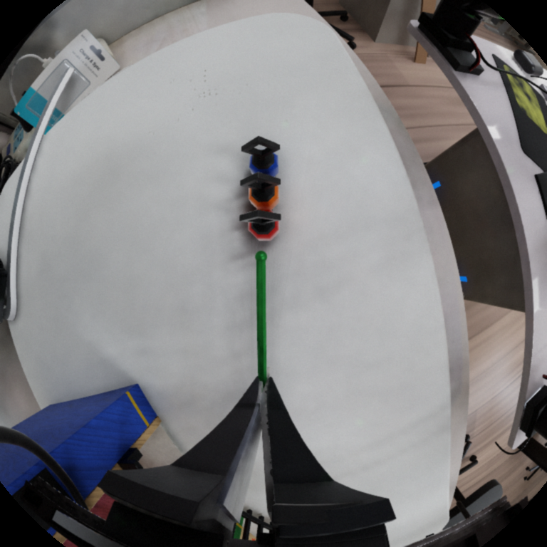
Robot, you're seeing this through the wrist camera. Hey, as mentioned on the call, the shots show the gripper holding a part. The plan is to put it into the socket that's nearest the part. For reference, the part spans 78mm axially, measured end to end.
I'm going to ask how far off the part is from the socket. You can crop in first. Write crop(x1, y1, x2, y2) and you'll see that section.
crop(170, 160, 350, 340)
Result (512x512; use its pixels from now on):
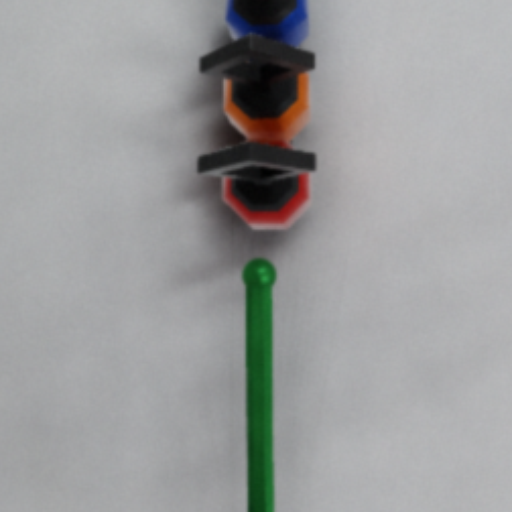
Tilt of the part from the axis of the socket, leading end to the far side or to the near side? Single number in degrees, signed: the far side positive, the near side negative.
+3.1
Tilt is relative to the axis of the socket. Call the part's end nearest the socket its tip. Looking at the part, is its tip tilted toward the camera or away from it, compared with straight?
away
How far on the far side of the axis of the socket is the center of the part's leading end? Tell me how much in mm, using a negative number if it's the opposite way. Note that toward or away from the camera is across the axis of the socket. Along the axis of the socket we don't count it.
-3.1
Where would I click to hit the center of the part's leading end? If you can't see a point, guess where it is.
(259, 257)
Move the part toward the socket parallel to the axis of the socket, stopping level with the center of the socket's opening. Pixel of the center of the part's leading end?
(259, 64)
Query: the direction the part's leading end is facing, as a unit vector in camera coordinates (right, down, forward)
[-0.01, -1.00, 0.02]
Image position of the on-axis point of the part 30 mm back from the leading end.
(260, 453)
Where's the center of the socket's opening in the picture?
(256, 70)
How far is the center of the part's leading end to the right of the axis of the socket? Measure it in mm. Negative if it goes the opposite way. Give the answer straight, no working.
+0.4
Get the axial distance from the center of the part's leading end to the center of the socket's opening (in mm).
31.1 mm
